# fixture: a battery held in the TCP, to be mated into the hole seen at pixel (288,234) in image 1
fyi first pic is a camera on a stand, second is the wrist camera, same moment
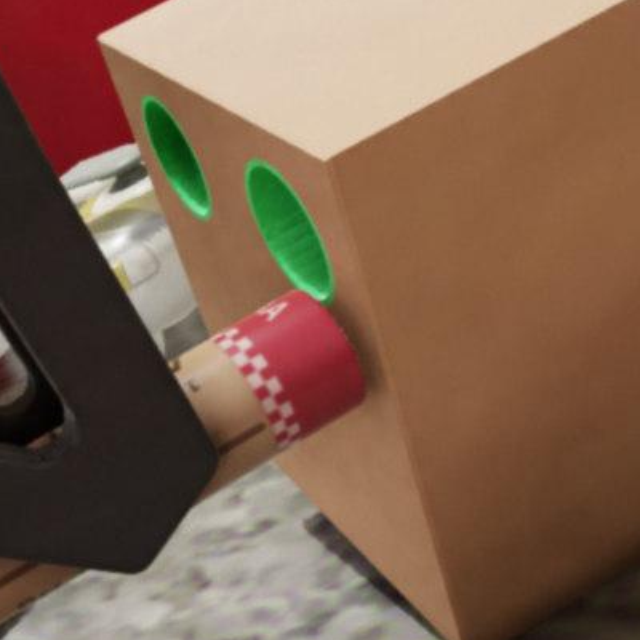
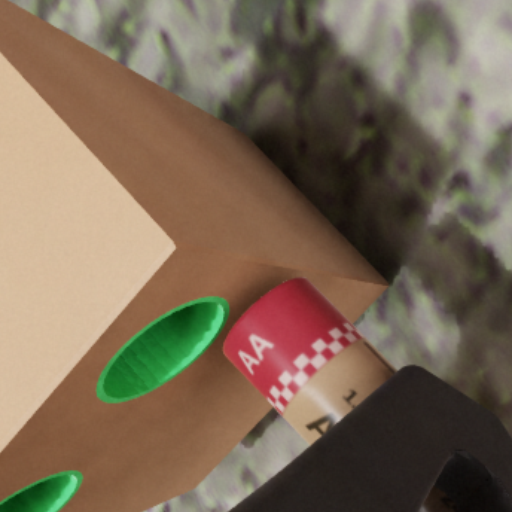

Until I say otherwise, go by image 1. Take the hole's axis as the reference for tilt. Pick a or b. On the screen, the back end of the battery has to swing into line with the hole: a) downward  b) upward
b
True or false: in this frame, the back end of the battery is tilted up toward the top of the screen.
False
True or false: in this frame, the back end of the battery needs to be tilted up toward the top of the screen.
True
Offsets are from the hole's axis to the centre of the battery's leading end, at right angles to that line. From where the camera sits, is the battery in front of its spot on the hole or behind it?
in front
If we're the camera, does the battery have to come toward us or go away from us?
away from us
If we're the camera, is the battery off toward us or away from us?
toward us
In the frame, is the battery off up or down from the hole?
down
